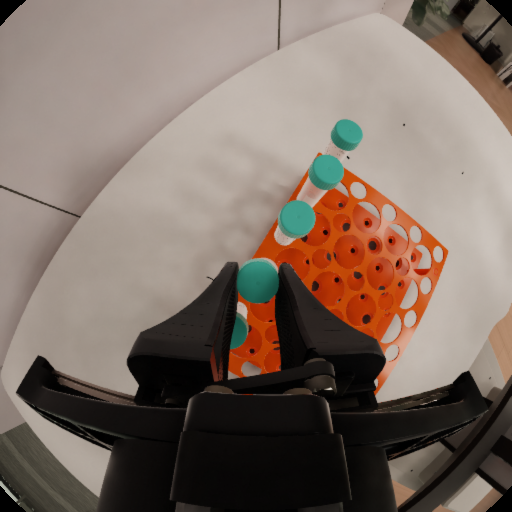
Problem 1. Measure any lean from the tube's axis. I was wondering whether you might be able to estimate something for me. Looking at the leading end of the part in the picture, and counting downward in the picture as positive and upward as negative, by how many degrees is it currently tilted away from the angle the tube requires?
-9°
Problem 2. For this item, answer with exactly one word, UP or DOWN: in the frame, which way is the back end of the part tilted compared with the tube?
DOWN
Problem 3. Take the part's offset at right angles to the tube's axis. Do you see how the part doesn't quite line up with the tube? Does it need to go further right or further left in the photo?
It needs to go further right.
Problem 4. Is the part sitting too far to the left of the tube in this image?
Yes
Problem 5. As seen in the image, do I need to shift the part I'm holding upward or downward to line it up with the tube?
upward
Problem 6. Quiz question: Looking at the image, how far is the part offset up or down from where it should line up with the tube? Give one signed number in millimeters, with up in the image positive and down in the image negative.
-3.0 mm
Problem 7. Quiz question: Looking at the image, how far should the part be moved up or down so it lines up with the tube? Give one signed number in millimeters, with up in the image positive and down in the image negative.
+3.0 mm
